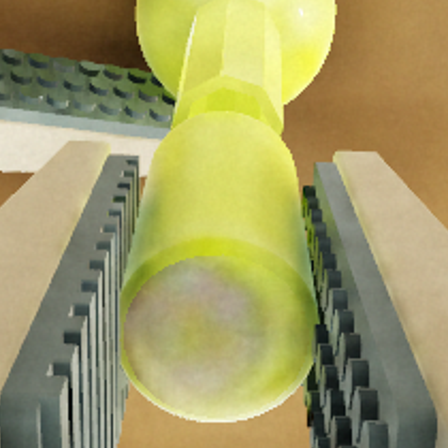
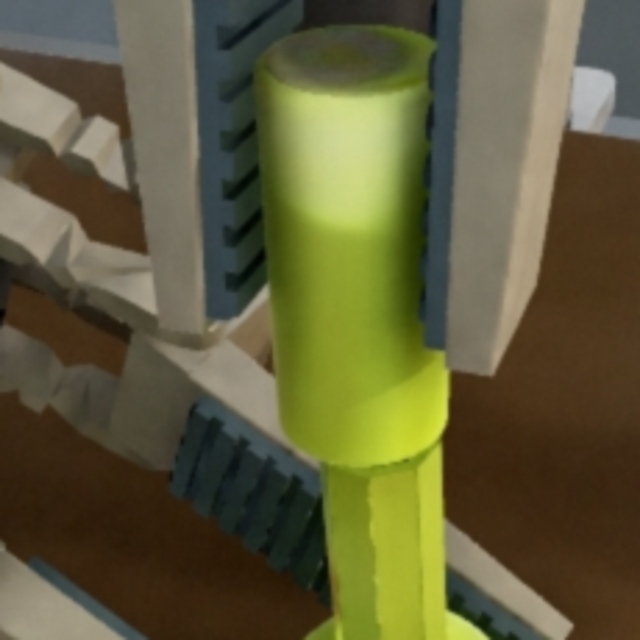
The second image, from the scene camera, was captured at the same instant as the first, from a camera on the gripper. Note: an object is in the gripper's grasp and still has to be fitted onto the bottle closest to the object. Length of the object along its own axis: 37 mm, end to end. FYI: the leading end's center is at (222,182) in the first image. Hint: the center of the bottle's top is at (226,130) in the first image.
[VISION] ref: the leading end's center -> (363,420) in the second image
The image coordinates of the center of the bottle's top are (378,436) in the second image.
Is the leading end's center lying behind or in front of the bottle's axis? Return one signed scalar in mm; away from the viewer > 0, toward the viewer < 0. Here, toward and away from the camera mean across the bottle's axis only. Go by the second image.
-4
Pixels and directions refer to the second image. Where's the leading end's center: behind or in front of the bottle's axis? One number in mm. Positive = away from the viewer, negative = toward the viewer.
-4
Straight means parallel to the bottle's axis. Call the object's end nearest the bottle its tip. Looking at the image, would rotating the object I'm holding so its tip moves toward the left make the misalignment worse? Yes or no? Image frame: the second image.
Yes
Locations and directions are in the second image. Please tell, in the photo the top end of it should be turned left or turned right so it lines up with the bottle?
left
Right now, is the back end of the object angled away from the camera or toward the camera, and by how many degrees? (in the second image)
Away from the camera, 4 degrees
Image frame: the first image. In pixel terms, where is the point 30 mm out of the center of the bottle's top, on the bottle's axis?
(218,255)
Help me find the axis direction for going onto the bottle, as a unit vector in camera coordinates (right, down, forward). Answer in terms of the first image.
[0.04, -0.60, 0.80]
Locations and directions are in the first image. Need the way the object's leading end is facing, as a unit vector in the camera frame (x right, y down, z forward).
[0.02, -0.54, 0.84]
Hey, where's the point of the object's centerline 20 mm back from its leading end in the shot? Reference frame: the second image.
(359,238)
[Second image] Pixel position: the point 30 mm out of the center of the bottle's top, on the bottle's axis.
(364,175)
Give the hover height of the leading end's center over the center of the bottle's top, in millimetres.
5 mm
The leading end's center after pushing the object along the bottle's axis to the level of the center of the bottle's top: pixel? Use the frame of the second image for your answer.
(365,461)
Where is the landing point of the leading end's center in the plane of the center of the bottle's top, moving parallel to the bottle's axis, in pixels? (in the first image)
(223,163)
